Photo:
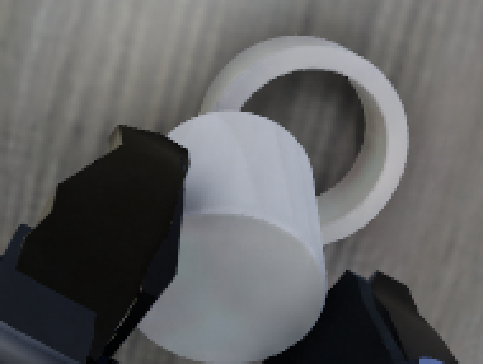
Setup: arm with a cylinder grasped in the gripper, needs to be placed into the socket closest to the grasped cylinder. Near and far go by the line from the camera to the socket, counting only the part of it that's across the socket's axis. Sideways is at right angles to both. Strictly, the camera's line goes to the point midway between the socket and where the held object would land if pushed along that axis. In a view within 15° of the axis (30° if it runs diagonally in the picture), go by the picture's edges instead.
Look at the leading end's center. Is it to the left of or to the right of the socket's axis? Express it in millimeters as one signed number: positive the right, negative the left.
-15.5
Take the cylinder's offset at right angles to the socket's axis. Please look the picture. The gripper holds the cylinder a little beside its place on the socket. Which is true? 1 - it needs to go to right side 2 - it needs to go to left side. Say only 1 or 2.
1
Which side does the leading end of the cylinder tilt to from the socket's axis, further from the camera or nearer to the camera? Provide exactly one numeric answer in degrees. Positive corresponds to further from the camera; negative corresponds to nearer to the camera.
-6
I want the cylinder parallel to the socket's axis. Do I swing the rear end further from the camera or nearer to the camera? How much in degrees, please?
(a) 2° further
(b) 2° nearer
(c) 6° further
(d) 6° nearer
d
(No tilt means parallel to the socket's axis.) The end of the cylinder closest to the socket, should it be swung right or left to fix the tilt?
It should be swung left.
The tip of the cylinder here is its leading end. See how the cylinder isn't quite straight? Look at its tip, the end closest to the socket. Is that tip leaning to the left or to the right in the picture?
Right
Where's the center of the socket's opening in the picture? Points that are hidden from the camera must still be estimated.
[309, 152]
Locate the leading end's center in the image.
[230, 184]
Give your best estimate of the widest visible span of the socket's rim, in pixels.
167
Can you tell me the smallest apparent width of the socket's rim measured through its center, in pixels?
153
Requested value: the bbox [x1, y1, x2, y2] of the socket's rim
[226, 69, 388, 228]
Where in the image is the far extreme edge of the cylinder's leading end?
[268, 243]
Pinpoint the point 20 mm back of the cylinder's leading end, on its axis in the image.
[225, 252]
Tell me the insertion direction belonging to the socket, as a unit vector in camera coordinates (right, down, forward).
[-0.06, -0.14, 0.99]
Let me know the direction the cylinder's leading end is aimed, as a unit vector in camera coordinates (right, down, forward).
[0.10, -0.34, 0.94]
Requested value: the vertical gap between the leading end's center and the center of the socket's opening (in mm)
9.0
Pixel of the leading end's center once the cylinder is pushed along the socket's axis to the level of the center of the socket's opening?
[224, 168]
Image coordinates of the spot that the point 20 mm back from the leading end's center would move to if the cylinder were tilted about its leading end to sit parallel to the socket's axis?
[246, 229]
